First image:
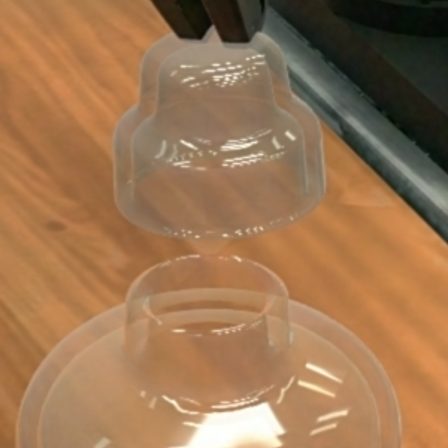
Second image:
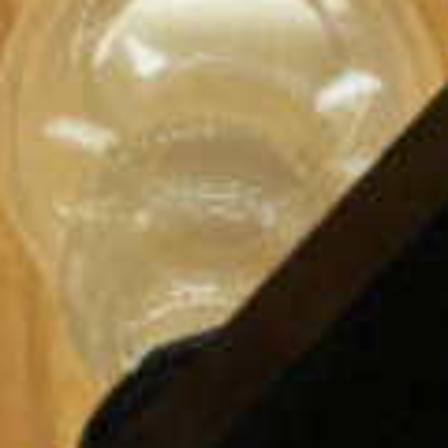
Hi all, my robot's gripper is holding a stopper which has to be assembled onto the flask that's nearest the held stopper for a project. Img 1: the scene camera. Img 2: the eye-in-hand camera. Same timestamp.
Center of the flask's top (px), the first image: (207, 292)
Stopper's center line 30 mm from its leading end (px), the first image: (211, 45)
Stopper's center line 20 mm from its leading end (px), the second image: (206, 324)
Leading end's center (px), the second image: (207, 248)
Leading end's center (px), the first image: (220, 195)
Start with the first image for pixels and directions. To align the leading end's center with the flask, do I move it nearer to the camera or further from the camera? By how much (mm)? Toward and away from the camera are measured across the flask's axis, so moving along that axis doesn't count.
Nearer, 0.6 mm
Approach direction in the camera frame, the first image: [-0.03, 0.85, 0.53]
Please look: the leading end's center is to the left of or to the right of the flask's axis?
Right
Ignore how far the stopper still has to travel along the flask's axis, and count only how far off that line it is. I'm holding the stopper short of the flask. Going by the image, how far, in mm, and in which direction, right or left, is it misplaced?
2.8 mm, right
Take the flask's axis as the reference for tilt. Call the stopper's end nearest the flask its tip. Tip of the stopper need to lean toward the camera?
No
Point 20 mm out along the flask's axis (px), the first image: (205, 201)
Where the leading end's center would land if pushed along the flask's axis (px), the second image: (206, 196)
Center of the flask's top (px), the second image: (225, 200)
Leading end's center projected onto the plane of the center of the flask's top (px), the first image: (222, 290)
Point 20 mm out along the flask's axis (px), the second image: (228, 250)
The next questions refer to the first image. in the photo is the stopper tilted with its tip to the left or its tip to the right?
right
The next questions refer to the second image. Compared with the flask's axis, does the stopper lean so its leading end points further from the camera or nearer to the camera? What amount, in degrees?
Nearer, 7°
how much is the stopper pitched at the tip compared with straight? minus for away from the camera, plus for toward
+7°
